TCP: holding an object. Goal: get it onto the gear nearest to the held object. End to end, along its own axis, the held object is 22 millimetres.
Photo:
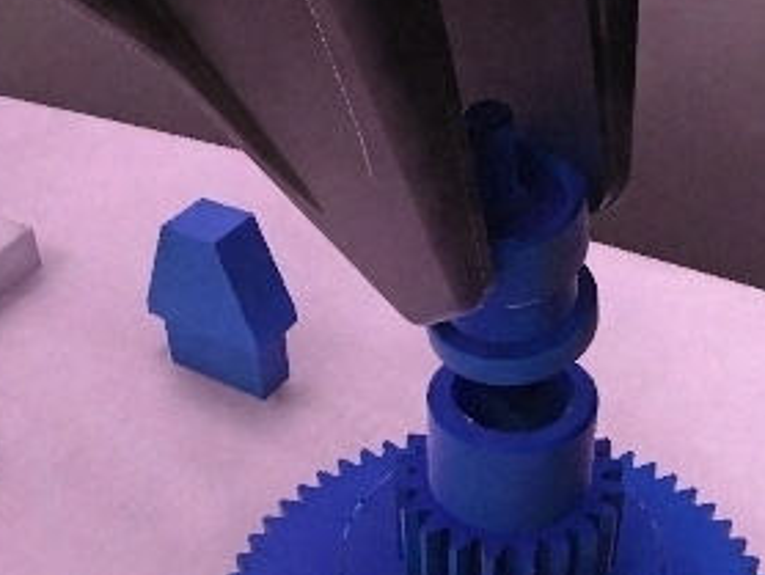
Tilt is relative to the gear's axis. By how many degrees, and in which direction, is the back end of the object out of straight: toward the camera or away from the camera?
12°, toward the camera

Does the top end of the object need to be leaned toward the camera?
No

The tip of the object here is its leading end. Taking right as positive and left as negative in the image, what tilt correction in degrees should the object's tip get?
-6°

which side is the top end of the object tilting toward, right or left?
left
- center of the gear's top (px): [513, 390]
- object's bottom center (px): [513, 321]
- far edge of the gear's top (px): [515, 337]
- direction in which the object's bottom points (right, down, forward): [0.07, 0.61, 0.79]
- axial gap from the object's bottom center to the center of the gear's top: 7.2 mm
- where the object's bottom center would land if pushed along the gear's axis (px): [510, 387]
